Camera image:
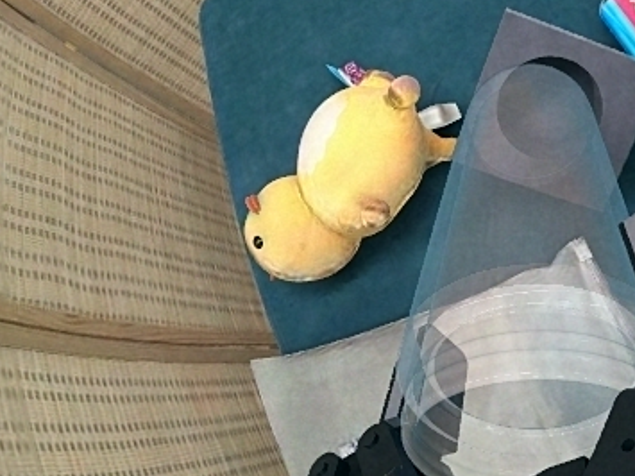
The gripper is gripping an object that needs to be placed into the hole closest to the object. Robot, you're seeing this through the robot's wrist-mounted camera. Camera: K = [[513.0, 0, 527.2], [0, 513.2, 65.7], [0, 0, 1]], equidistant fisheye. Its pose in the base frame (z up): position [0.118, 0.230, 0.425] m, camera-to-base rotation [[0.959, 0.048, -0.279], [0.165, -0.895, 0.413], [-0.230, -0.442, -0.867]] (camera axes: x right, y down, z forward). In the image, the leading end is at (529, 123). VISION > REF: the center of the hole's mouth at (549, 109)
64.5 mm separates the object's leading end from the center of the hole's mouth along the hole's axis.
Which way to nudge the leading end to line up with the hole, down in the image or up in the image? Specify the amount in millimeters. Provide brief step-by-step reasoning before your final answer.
Leading end at (529, 123), hole at (549, 109)
Gap along the axis ≈ 64.5 mm
Pushed straight in, it lands at (528, 98)
Its miss has a component of 11.2 px up in the image
Scale that way ≈ 1.49 px/mm
Offset = 11.2 / 1.49 = 7.5 mm
Answer: Down, 7.5 mm

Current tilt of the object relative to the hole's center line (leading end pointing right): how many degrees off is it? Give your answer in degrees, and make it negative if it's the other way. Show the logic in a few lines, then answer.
Leading end at (529, 123)
50 mm back along its center line: (530, 165)
If it were straight, that would be at (531, 152)
The difference has a component of 0.8 px left
At about 2.29 px/mm, that's 0.8 / 2.29 = 0.3 mm
Its back end leans asin(0.3 / 50) = 0° that way
Answer: 0

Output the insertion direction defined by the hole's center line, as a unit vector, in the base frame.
[-0.30, 0.54, -0.79]

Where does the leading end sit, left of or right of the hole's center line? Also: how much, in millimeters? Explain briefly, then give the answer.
Leading end at (529, 123), hole at (549, 109)
Gap along the axis ≈ 64.5 mm
Pushed straight in, it lands at (528, 98)
Its miss has a component of 21.8 px left
Scale that way ≈ 1.53 px/mm
Offset = 21.8 / 1.53 = 14.2 mm
Answer: Left, 14.2 mm

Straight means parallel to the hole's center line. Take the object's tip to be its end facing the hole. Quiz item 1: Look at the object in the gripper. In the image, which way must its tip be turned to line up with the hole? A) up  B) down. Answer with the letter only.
B

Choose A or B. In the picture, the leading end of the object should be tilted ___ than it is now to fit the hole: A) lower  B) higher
A

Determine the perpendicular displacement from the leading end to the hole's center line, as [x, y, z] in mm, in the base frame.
[13.7, -3.7, -7.6]

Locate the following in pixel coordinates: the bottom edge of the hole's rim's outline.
(549, 159)

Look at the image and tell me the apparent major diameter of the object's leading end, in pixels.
124 px

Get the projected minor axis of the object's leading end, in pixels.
115 px

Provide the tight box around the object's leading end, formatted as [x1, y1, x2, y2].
[467, 62, 591, 178]

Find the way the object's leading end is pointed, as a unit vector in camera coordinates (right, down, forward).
[-0.01, -0.27, 0.96]

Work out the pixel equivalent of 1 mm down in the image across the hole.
1.5

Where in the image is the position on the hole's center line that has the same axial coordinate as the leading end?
(556, 136)
